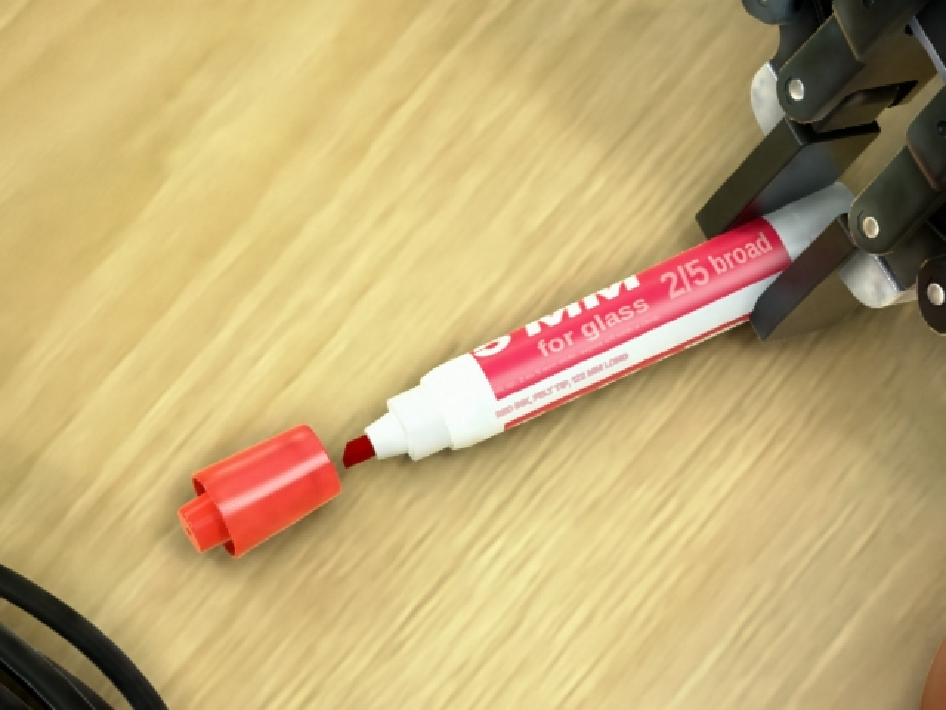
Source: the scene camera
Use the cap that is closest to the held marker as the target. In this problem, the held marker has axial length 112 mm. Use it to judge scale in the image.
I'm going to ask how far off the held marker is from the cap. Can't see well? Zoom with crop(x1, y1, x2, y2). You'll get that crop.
crop(270, 330, 500, 560)
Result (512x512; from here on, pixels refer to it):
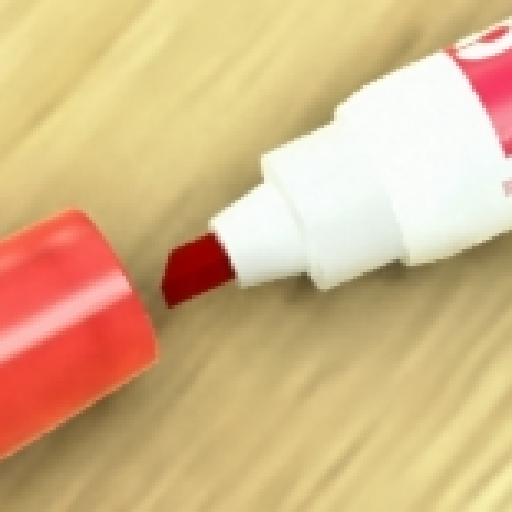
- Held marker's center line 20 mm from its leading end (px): (370, 194)
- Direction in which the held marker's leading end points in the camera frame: [-0.90, 0.41, -0.17]
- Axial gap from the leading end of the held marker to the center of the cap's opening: 3 mm
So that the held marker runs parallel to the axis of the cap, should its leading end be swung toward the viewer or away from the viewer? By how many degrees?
Toward, 3°
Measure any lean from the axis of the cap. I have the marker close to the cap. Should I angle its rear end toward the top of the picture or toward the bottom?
Top
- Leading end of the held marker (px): (159, 290)
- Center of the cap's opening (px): (115, 284)
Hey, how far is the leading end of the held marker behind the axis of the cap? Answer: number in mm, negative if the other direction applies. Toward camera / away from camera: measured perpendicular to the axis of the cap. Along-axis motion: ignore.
2
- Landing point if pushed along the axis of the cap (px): (125, 309)
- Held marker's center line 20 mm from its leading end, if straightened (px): (360, 181)
